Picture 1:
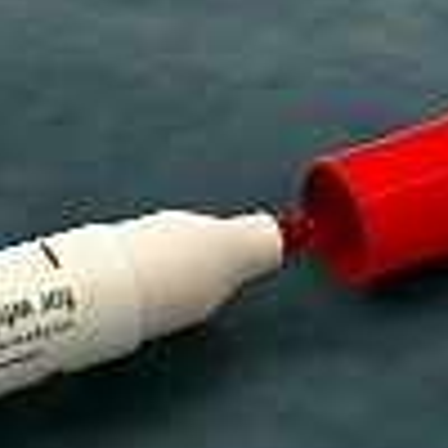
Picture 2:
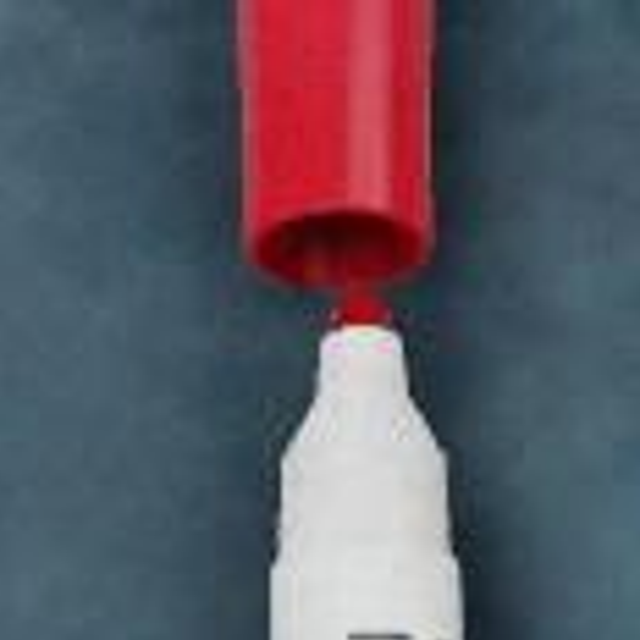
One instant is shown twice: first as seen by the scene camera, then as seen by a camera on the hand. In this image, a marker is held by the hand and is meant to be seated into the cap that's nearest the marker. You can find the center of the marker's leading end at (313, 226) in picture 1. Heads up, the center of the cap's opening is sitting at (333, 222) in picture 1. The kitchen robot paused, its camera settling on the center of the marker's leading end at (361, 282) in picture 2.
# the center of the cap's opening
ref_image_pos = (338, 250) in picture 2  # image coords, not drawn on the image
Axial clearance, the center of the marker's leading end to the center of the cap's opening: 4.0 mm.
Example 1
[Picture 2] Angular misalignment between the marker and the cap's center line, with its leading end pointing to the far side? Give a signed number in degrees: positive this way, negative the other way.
1
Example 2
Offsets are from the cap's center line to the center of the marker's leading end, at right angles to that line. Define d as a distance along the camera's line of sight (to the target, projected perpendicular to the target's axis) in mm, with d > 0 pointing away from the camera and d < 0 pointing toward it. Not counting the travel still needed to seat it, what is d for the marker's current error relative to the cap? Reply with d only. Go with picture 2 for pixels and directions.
-1.5
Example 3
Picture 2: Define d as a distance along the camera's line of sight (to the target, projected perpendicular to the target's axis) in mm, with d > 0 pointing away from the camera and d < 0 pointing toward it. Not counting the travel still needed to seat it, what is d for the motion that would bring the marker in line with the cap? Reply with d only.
1.5
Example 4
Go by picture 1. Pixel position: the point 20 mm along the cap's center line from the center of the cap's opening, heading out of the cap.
(188, 271)
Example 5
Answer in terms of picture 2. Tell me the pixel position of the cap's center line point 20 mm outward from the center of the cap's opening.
(343, 463)
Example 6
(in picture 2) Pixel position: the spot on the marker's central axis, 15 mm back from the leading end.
(363, 442)
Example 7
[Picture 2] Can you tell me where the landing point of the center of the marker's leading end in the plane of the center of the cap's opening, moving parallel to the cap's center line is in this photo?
(360, 241)
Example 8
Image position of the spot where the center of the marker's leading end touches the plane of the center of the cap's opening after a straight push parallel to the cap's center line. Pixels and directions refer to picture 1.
(341, 217)
